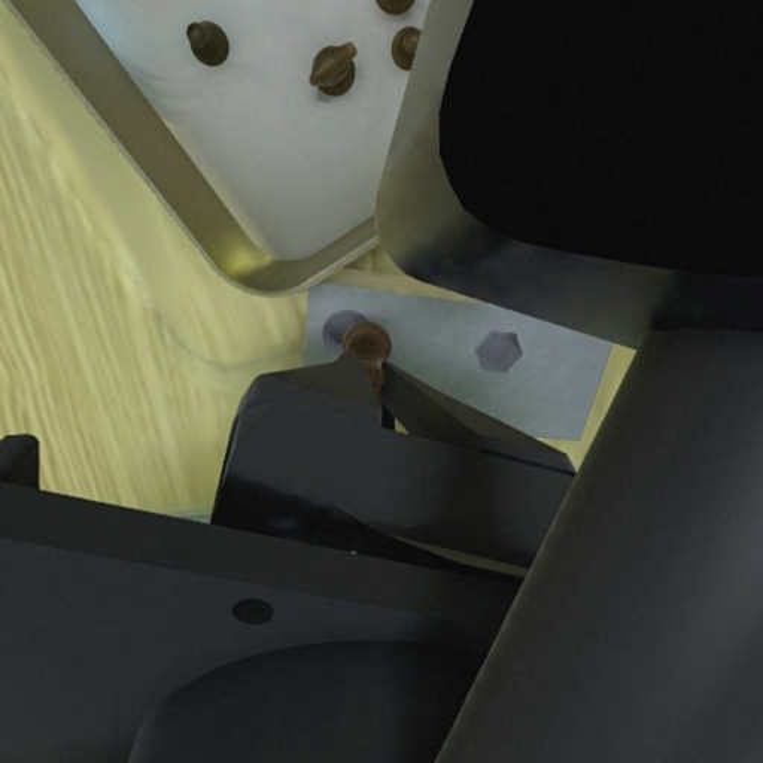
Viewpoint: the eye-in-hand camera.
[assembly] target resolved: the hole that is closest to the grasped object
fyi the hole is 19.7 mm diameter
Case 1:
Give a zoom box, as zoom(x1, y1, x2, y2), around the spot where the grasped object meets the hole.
zoom(300, 210, 470, 380)
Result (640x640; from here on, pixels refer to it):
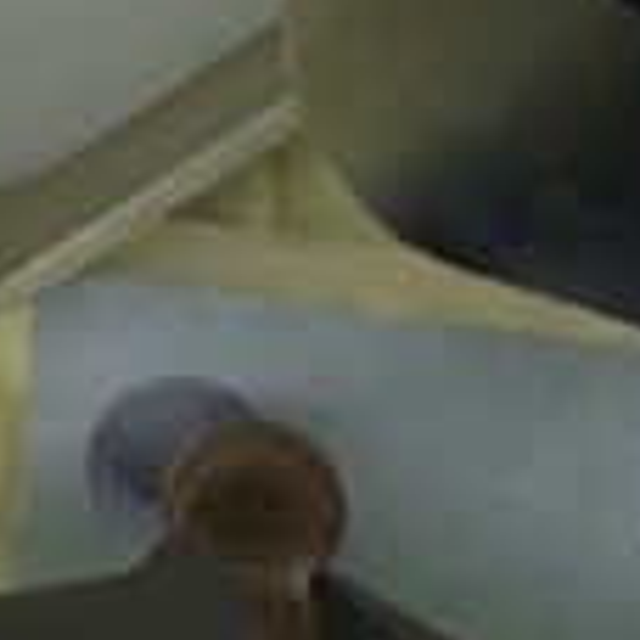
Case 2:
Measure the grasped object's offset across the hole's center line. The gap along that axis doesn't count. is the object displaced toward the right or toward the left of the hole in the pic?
toward the right
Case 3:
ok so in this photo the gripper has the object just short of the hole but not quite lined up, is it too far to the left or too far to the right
too far to the right
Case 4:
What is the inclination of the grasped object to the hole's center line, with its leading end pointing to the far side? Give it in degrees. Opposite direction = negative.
-8
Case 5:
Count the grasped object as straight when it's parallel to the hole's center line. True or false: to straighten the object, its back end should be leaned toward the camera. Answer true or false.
true
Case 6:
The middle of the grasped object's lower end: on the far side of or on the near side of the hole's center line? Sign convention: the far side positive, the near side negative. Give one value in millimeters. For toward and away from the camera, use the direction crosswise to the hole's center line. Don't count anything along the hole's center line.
-9.4
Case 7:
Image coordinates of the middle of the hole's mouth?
[181, 468]
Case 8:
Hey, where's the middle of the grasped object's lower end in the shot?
[254, 499]
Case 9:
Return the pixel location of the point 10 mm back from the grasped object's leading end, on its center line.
[254, 558]
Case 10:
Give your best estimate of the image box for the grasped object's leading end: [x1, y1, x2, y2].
[163, 416, 345, 578]
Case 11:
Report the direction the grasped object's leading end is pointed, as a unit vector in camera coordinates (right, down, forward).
[-0.02, -0.53, 0.84]
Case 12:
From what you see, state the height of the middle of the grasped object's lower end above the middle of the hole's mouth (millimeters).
34.6 mm
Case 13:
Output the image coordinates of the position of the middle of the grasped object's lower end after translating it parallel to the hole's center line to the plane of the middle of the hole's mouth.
[251, 382]
